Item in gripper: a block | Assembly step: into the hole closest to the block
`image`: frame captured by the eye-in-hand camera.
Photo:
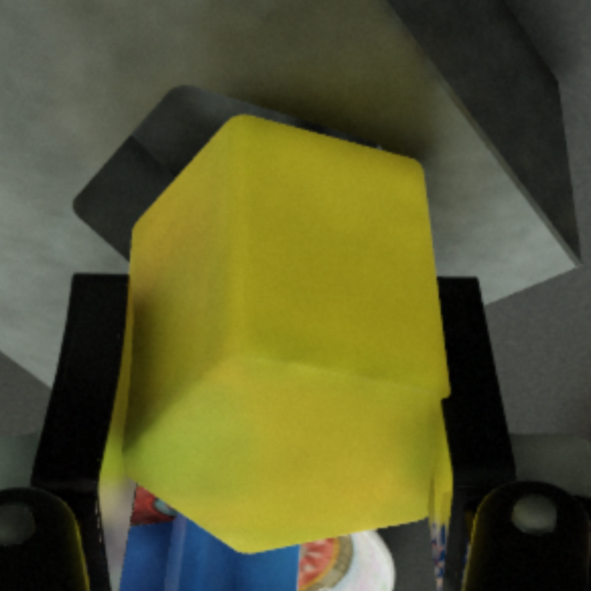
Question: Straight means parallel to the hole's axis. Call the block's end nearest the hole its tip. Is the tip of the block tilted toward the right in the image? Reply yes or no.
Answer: no
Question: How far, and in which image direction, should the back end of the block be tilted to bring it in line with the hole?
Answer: 3° to the left
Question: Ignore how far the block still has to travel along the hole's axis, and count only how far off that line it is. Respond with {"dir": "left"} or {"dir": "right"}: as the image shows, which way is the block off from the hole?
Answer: {"dir": "right"}
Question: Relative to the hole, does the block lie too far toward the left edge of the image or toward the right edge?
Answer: It lies too far toward the right edge.
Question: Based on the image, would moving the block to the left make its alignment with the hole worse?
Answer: No
